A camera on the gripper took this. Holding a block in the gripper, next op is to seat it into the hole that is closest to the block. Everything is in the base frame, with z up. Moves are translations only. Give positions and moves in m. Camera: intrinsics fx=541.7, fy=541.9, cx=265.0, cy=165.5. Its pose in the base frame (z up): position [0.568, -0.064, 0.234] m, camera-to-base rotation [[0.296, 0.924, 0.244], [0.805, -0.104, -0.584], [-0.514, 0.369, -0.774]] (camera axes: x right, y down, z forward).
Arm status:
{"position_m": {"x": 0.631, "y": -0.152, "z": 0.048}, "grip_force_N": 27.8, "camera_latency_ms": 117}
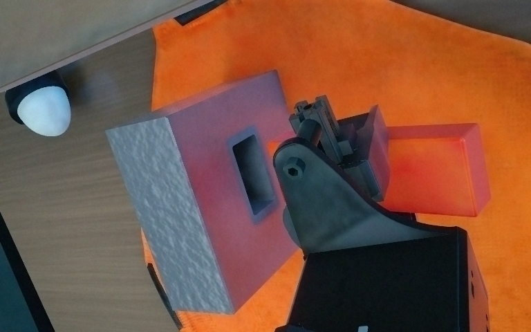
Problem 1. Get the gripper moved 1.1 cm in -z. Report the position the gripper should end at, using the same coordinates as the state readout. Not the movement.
{"x": 0.631, "y": -0.152, "z": 0.037}
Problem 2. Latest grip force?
27.8 N
